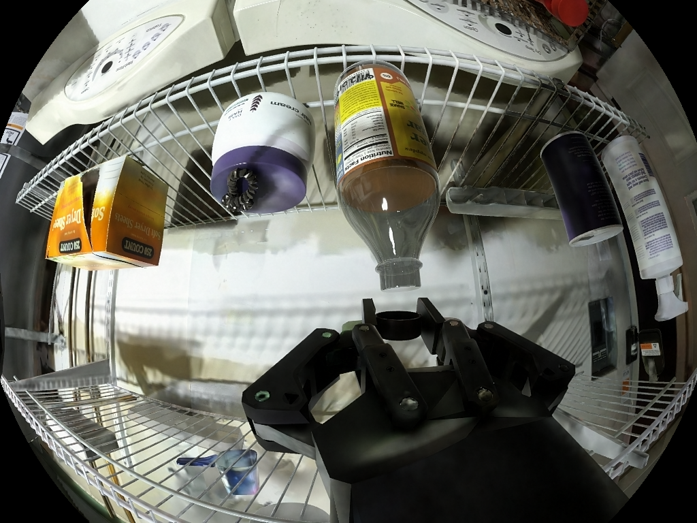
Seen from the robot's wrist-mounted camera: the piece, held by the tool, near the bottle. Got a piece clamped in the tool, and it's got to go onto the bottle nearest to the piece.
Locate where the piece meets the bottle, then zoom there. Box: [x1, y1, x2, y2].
[340, 260, 440, 360]
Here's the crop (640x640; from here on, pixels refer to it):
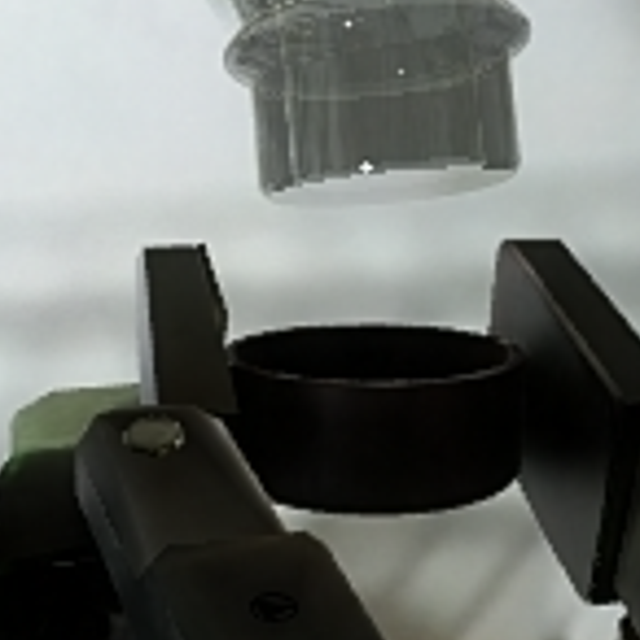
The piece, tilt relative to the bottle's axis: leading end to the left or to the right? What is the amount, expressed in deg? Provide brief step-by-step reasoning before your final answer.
Leading end at (373, 351)
10 mm back along its center line: (370, 449)
If it were straight, that would be at (379, 452)
The difference has a component of 8.9 px to the left
At about 10.24 px/mm, that's 8.9 / 10.24 = 0.9 mm
Its back end leans asin(0.9 / 10) = 5° that way, so its leading end points to the right
So: right, 5°
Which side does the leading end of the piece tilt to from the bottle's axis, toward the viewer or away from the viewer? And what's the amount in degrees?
toward, 14°
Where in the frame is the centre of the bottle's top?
(389, 190)
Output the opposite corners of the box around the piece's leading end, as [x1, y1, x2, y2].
[218, 322, 527, 385]
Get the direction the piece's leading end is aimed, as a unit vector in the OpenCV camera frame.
[0.00, -1.00, 0.01]
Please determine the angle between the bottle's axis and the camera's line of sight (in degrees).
82°
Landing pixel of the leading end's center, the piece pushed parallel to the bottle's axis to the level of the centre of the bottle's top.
(363, 205)
